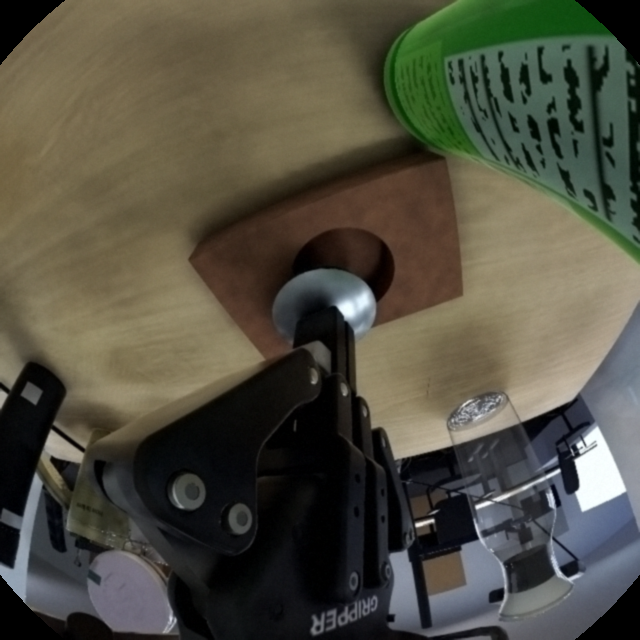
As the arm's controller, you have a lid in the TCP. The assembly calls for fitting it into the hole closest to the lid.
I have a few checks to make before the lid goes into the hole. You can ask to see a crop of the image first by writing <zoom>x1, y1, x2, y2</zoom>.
<zoom>210, 180, 430, 400</zoom>
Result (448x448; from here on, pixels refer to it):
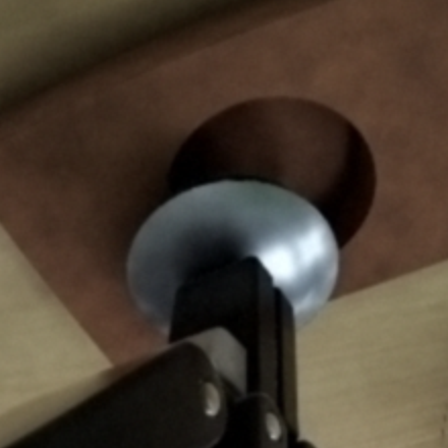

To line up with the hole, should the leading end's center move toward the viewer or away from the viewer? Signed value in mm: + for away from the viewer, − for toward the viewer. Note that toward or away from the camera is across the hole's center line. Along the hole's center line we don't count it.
-11.3

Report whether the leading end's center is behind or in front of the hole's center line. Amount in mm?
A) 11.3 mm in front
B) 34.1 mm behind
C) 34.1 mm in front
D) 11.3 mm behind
D

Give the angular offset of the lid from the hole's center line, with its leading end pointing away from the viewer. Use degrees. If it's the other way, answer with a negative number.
3

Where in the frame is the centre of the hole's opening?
(273, 195)

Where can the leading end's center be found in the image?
(231, 255)

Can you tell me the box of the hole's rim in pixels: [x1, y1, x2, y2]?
[166, 96, 375, 275]

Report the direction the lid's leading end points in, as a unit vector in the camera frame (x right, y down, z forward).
[-0.07, -0.62, 0.78]

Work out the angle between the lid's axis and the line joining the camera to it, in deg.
36

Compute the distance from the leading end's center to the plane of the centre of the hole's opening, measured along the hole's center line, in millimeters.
6.0

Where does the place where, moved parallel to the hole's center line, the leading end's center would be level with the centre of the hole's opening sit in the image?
(229, 240)
